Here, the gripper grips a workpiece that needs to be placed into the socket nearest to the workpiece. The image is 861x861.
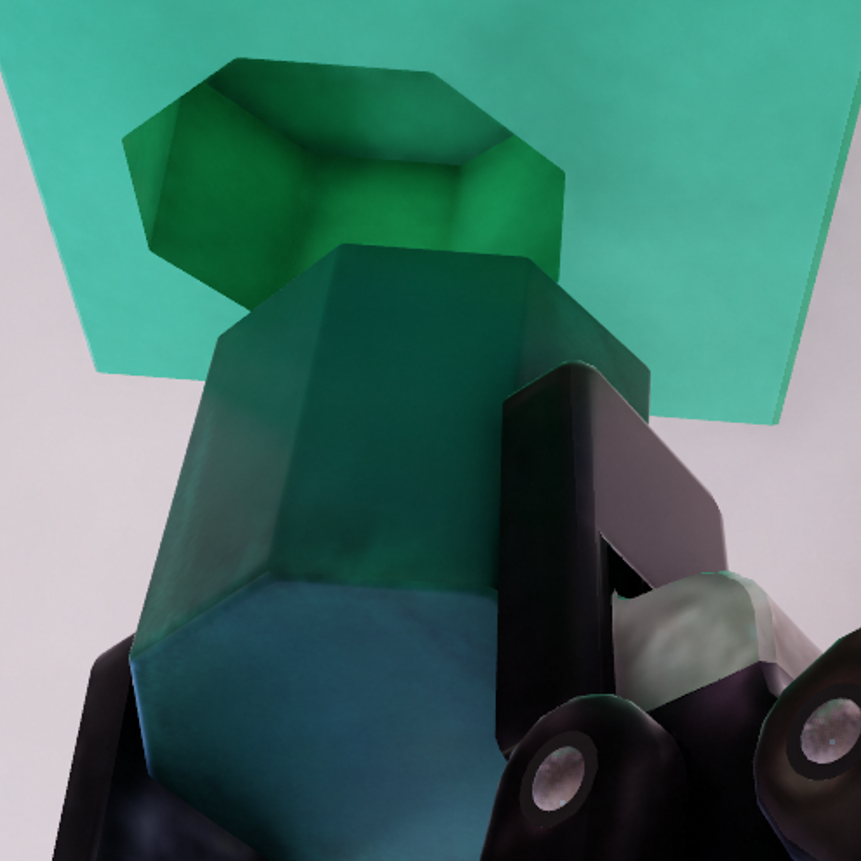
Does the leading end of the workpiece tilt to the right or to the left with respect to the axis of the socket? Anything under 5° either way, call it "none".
none
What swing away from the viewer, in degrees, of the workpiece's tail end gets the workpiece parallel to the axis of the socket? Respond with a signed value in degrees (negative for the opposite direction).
16
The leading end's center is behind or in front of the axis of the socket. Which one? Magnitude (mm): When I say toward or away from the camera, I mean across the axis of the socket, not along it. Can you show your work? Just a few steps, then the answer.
Leading end at (433, 416), socket at (348, 213)
Gap along the axis ≈ 18.9 mm
Pushed straight in, it lands at (453, 251)
Its miss has a component of 22.3 px away from the viewer
Scale that way ≈ 6.36 px/mm
Offset = 22.3 / 6.36 = 3.5 mm
So: Behind, 3.5 mm
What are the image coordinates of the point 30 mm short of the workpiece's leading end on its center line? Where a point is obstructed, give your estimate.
(396, 662)
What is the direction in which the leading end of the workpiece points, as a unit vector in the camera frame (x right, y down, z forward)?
[0.07, -0.72, 0.69]
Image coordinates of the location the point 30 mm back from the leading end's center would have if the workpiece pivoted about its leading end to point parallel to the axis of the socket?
(398, 715)
